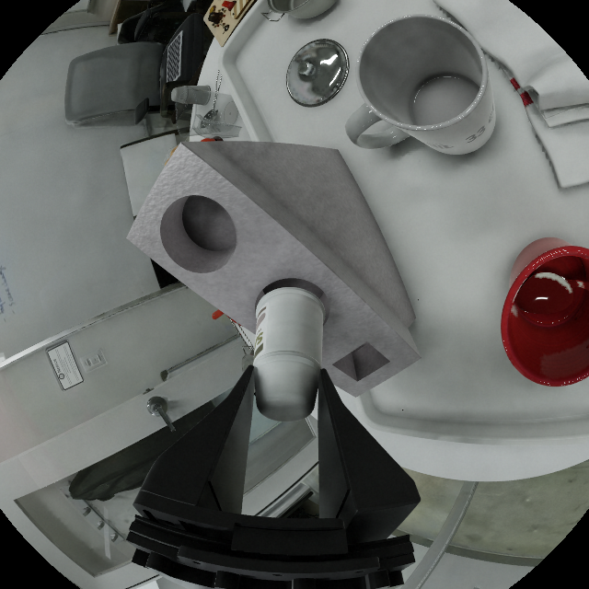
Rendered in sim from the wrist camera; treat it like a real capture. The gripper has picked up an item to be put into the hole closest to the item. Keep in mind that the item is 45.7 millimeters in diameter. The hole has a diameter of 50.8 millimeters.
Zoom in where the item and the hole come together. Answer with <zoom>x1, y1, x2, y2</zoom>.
<zoom>190, 250, 390, 450</zoom>
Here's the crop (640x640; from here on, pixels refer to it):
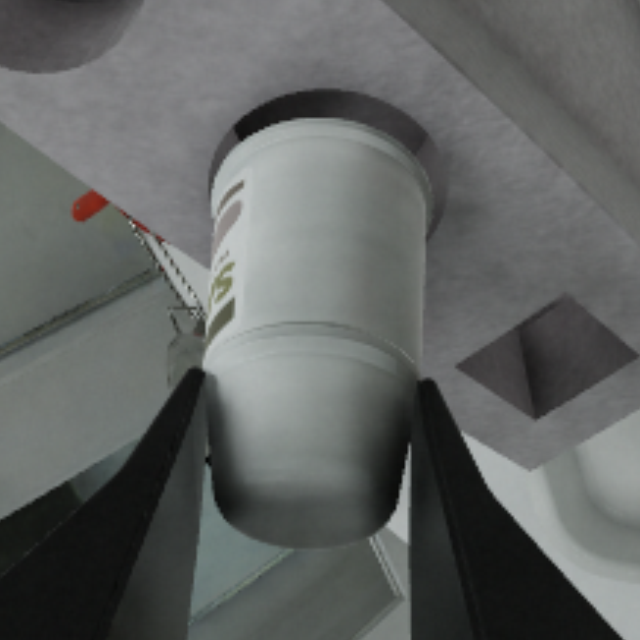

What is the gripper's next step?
Tilt the item's back end 6 deg to the near side, pivoting on its leading end. Then push it straight in.

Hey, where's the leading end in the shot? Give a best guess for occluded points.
(322,204)

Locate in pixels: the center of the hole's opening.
(327,194)

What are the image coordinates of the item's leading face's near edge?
(325,116)

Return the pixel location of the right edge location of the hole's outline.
(447,199)

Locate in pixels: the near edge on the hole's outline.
(332,89)

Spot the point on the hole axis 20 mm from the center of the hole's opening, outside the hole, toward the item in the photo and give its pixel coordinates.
(325,257)

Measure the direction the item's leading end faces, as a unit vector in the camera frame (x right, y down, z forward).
[0.02, -0.63, 0.78]

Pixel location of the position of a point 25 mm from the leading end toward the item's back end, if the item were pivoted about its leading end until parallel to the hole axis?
(318,287)

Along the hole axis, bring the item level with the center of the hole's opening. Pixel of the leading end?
(322,194)

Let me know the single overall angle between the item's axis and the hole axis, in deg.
6
